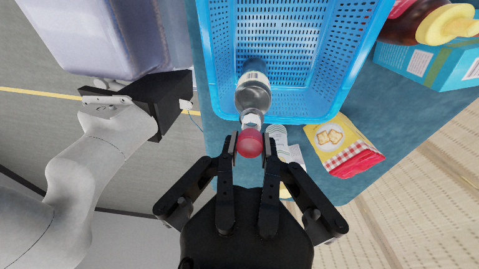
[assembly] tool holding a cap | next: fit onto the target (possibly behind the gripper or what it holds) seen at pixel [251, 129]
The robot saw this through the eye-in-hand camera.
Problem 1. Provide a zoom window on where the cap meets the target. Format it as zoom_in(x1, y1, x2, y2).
zoom_in(190, 90, 290, 190)
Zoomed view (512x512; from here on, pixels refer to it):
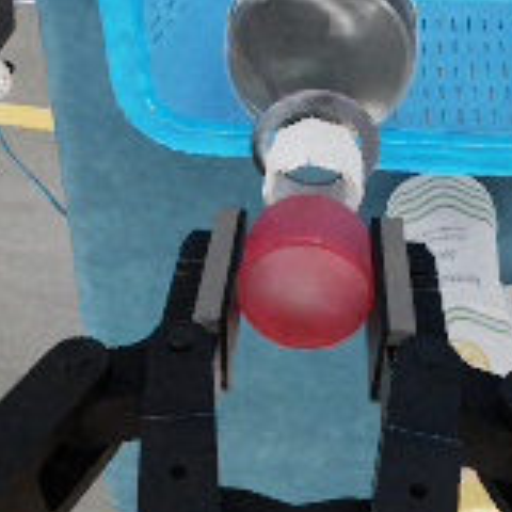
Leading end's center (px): [307, 249]
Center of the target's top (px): [312, 199]
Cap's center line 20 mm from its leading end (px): [304, 295]
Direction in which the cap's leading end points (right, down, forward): [0.10, -0.47, 0.88]
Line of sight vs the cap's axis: 30 degrees
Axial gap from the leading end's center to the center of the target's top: 9.9 mm
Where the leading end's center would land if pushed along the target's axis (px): [309, 222]

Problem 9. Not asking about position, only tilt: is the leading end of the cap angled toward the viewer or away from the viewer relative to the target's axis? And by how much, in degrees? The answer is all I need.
Away, 13 degrees

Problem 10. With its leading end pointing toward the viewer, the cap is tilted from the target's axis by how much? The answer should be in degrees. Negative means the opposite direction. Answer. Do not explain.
-13

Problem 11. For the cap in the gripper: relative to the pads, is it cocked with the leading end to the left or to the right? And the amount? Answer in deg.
Right, 1 degree

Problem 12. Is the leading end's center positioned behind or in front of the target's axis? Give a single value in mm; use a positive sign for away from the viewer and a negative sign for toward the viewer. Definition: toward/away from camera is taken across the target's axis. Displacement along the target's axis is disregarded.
+7.5

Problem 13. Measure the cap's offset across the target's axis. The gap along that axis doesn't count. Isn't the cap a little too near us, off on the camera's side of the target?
No
